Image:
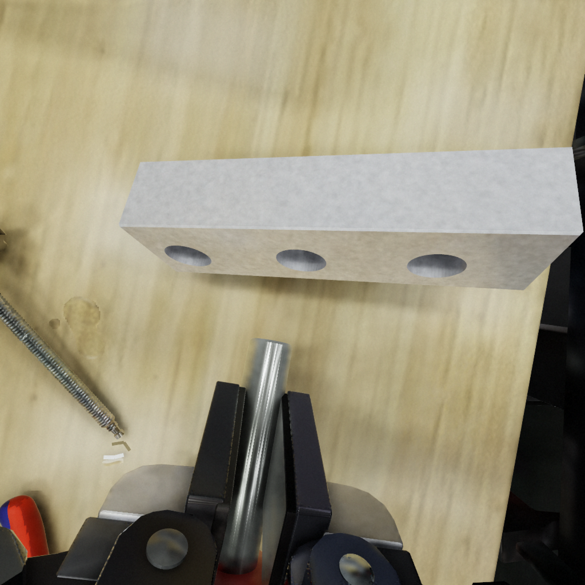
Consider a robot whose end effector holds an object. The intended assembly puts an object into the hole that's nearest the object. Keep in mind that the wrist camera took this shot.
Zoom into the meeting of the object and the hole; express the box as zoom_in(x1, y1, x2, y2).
zoom_in(150, 200, 490, 540)
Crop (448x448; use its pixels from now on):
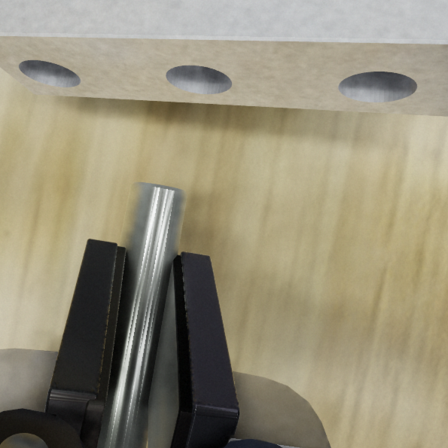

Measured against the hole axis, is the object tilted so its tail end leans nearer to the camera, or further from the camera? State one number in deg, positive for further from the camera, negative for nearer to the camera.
+6

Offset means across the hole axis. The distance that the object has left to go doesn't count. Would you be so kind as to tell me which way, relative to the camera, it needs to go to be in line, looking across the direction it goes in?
Away from the camera

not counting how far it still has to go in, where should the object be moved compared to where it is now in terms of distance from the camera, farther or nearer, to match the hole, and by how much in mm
farther, 3 mm
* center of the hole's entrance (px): [198, 80]
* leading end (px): [159, 186]
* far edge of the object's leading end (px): [159, 189]
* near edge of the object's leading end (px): [159, 184]
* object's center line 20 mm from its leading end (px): [140, 295]
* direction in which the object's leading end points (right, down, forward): [0.16, -0.96, 0.22]
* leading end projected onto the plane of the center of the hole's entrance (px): [179, 71]
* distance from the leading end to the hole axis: 5 mm
